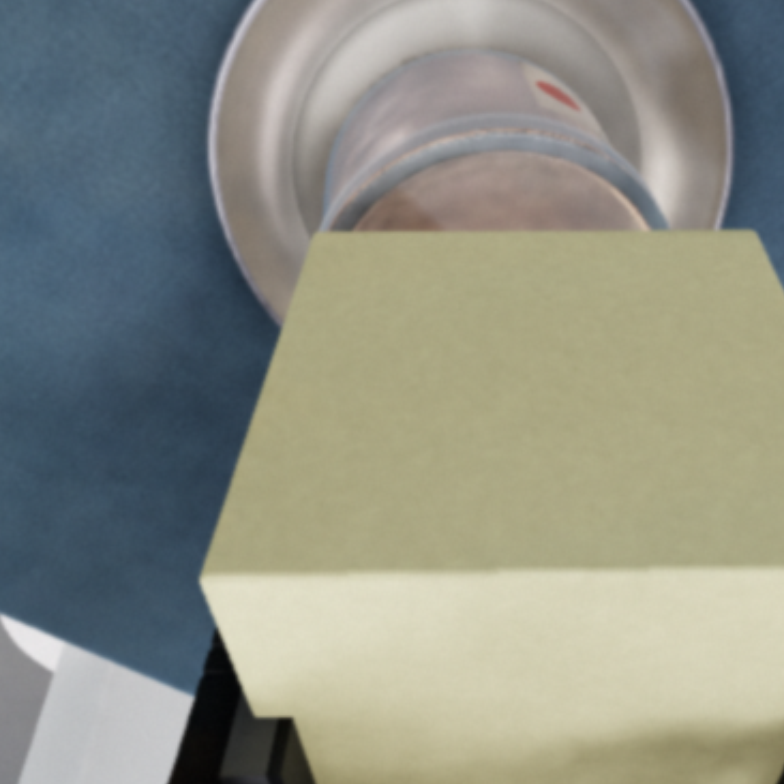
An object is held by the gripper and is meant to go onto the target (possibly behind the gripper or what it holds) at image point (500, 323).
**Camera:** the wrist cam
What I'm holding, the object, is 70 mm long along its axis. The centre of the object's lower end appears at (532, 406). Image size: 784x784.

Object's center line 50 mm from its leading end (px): (544, 626)
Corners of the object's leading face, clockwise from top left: (312, 229), (756, 227), (691, 533), (367, 538)
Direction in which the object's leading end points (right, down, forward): [-0.03, -0.69, 0.72]
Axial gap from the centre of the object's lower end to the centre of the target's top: 37.3 mm
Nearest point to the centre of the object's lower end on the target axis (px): (525, 426)
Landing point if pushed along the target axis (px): (506, 304)
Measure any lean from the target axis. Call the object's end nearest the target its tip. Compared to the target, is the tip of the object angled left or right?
Right.
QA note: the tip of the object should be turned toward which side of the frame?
Left
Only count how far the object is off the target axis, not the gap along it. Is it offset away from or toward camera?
Toward
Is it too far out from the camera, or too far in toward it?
Too far in toward the camera, 4.2 mm.
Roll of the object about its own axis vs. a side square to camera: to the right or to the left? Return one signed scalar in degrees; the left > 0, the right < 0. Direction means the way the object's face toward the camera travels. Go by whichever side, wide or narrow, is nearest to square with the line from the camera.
-3
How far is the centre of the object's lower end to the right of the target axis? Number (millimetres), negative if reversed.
2.1
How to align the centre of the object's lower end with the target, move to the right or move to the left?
Left
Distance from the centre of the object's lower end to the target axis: 4.7 mm
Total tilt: 7°
